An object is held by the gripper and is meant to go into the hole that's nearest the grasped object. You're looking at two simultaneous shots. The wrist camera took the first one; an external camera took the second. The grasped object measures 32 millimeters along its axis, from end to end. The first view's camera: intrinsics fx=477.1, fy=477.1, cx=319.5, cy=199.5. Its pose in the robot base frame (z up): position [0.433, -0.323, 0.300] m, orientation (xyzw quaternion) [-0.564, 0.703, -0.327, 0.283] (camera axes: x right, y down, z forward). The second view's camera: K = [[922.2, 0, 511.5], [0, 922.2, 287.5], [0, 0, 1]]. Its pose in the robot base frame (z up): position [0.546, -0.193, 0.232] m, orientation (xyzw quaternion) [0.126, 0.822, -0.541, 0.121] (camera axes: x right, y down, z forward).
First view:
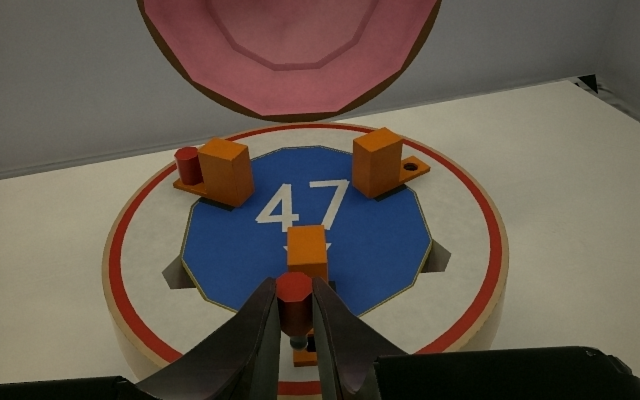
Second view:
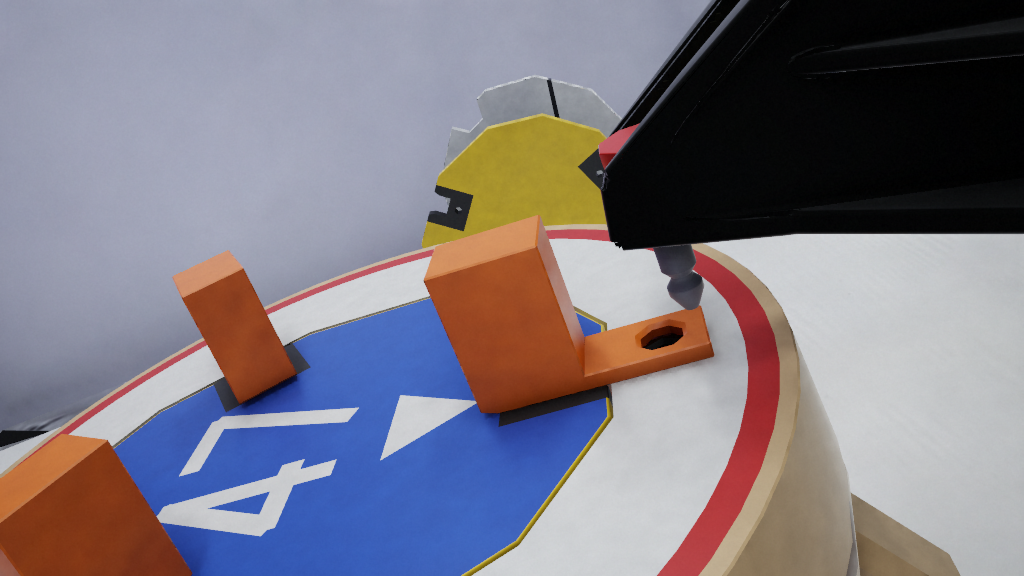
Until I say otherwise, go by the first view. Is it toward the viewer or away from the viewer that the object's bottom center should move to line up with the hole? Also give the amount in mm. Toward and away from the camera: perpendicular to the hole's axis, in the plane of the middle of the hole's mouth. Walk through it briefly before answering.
The first view: bottom at (299, 349), hole at (312, 341)
The second view: bottom at (692, 307), hole at (660, 334)
Let g be the gap along the axis, d the offset away from the first view's camera, and s the offset to the right in the first view
s ≈ -4.6 mm
In the first view it looks -2.2 mm out along the axis: 0.57 g + 0.82 d + 0.02 s = -2.2
In the second view it looks 2.8 mm out along the axis: 0.88 g + 0.01 d + 0.48 s = 2.8
Solving: g = 5.8 mm, d = -6.6 mm
=> away, 6.6 mm

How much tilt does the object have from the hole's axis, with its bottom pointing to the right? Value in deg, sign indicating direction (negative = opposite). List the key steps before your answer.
Bottom at (299, 349)
30 mm back along its center line: (293, 289)
If it were straight, that would be at (293, 291)
The difference has a component of 0.5 px to the left
At about 3.33 px/mm, that's 0.5 / 3.33 = 0.2 mm
Its upper end leans asin(0.2 / 30) = 0° that way
=> 0

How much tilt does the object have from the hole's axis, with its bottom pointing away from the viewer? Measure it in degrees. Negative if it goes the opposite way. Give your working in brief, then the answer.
If it were straight, the object would be seen about 34° from end-on
It's seen about 35° from end-on
Its upper end leans 35 - 34 = 1° away from the viewer, so its bottom points toward the viewer
=> -1
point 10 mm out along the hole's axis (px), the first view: (311, 324)
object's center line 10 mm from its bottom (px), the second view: (675, 255)
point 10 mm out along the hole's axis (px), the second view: (644, 285)
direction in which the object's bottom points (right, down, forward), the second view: [0.36, 0.85, 0.39]
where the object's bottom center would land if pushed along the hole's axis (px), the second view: (701, 336)
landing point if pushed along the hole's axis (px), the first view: (300, 359)

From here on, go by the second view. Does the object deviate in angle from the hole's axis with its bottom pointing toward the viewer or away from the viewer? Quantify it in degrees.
0°
